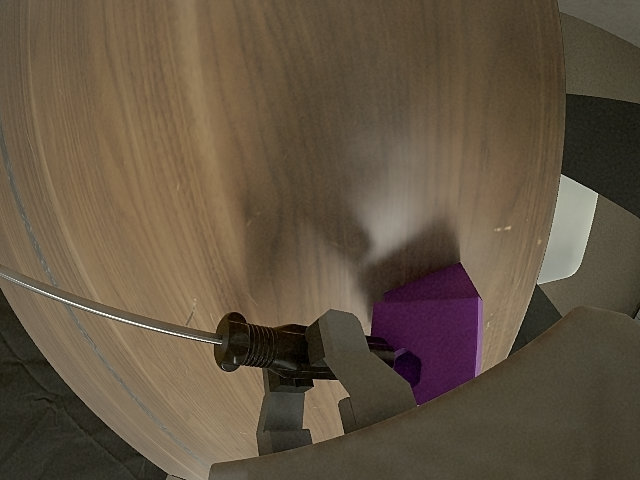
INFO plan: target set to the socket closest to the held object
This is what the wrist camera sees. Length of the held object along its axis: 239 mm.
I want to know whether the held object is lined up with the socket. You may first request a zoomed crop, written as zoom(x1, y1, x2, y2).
zoom(260, 260, 480, 480)
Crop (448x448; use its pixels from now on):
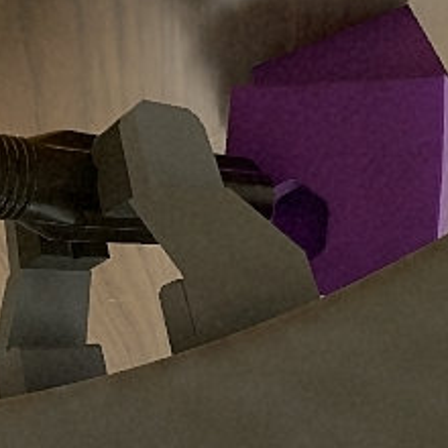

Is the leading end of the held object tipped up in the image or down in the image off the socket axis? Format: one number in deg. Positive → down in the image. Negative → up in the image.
0

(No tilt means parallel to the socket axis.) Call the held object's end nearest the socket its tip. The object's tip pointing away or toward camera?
toward

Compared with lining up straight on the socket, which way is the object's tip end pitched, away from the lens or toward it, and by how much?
Toward the lens, 12°

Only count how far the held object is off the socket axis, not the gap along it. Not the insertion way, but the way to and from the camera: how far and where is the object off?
9.9 mm too far from the camera

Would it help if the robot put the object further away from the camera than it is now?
No

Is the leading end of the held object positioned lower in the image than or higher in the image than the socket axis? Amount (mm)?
6.4 mm higher

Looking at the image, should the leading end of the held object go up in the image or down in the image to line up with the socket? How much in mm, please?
6.4 mm down
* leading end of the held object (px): (250, 200)
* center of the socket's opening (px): (288, 224)
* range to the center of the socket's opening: 15.7 cm
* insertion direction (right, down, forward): [0.65, 0.35, 0.67]
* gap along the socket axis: 2.7 mm
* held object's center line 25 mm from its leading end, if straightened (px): (198, 197)
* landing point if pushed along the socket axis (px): (255, 200)
